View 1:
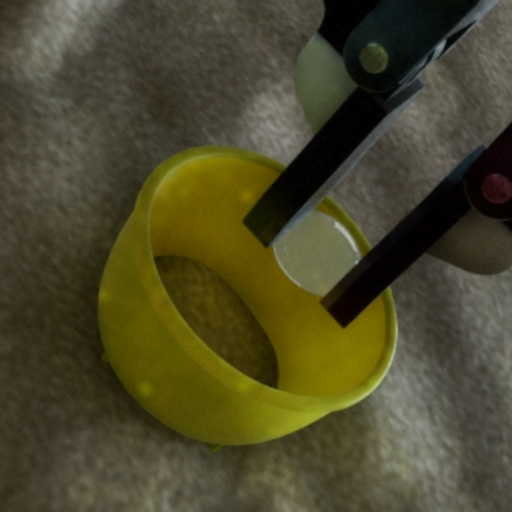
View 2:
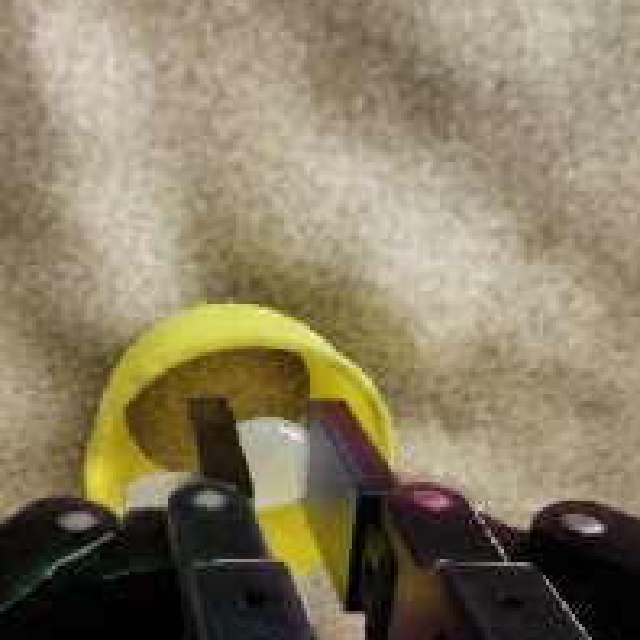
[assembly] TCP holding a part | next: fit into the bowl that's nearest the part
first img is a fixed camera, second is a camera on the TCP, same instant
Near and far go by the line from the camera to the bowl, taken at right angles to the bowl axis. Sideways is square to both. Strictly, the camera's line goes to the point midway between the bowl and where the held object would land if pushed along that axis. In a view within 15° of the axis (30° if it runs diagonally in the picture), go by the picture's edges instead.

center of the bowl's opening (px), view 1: [274, 270]
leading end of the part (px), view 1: [308, 261]
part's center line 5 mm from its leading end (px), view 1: [322, 246]
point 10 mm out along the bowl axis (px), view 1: [303, 241]
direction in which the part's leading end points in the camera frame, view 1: [-0.48, 0.50, 0.72]
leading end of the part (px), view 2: [261, 453]
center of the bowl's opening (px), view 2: [240, 475]
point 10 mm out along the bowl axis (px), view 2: [250, 506]
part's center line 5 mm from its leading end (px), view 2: [266, 469]
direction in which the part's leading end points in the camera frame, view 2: [-0.01, -0.51, 0.86]
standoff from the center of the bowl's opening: 2.5 mm
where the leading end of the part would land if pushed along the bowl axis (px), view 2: [259, 446]
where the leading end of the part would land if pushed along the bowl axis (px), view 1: [301, 268]

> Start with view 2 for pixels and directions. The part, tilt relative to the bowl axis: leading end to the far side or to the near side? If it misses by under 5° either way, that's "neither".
neither

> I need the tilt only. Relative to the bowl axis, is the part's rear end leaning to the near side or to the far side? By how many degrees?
far side, 1°

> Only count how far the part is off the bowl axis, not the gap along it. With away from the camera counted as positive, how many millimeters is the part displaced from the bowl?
-5.0 mm

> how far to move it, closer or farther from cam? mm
farther, 5.0 mm
